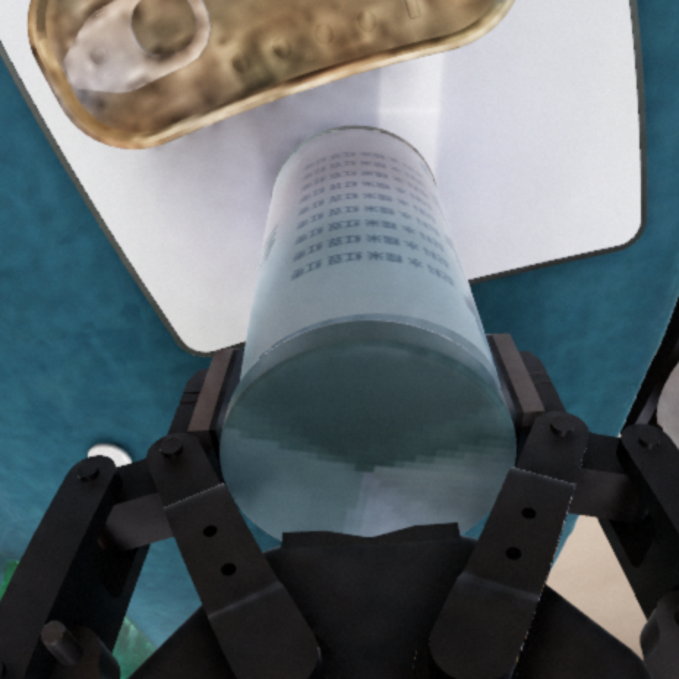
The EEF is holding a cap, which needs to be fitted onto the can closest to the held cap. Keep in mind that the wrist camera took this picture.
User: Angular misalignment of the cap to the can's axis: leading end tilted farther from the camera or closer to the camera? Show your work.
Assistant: If it were straight, the cap would be seen about 51° from end-on
It's seen about 42° from end-on
Its tail end leans 51 - 42 = 9° closer to the camera, so its leading end points farther from the camera
Answer: Farther

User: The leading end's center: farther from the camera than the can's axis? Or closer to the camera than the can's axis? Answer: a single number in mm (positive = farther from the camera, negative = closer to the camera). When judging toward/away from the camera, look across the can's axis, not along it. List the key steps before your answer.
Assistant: Leading end at (367,443), can at (370,419)
Gap along the axis ≈ 8.0 mm
Pushed straight on, it lands at (365,418)
Its miss has a component of 1.4 px closer to the camera
Scale that way ≈ 2.71 px/mm
Offset = 1.4 / 2.71 = 0.5 mm
Answer: -0.5

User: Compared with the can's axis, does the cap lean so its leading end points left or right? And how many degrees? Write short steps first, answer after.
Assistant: Leading end at (367,443)
10 mm back along its center line: (368,474)
If it were straight, that would be at (369,478)
The difference has a component of 0.8 px left
At about 4.53 px/mm, that's 0.8 / 4.53 = 0.2 mm
Its tail end leans asin(0.2 / 10) = 1° that way, so its leading end points right
Answer: 1° right

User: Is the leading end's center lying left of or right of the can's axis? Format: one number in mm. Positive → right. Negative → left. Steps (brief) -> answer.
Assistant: Leading end at (367,443), can at (370,419)
Gap along the axis ≈ 8.0 mm
Pushed straight on, it lands at (365,418)
Its miss has a component of 4.5 px left
Scale that way ≈ 4.12 px/mm
Offset = 4.5 / 4.12 = 1.1 mm
Answer: -1.1
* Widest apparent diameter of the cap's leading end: 282 px
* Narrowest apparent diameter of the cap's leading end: 214 px
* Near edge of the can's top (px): (364,313)
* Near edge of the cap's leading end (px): (359,318)
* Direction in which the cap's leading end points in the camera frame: [-0.06, -0.61, 0.79]
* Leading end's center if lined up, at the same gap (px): (372,444)
